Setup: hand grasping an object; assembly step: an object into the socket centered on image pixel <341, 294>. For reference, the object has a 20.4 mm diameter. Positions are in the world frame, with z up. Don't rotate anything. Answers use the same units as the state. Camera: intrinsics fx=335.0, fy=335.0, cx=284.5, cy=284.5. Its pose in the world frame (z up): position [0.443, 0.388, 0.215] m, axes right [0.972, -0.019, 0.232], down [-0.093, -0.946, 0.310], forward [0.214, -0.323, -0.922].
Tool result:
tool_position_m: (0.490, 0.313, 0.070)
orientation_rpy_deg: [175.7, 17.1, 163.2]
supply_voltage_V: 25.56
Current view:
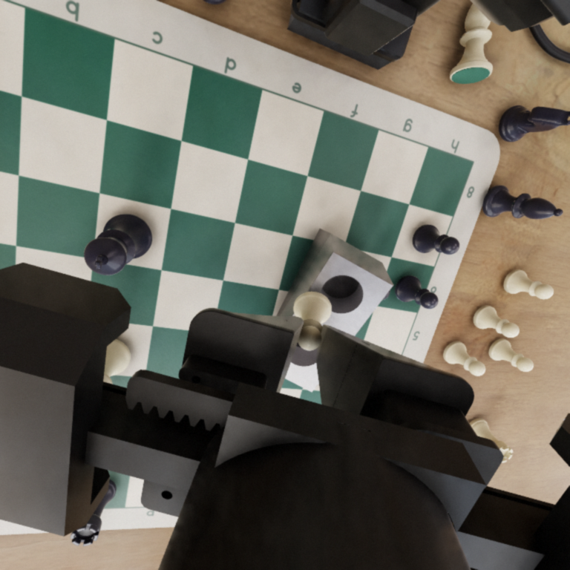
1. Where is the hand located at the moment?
(0.490, 0.313, 0.070)

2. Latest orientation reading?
[175.7, 17.1, 163.2]

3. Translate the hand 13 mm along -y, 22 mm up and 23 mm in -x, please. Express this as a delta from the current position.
(-0.023, -0.013, 0.022)

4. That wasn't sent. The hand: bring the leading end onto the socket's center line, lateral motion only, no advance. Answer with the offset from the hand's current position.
(0.015, 0.007, 0.006)
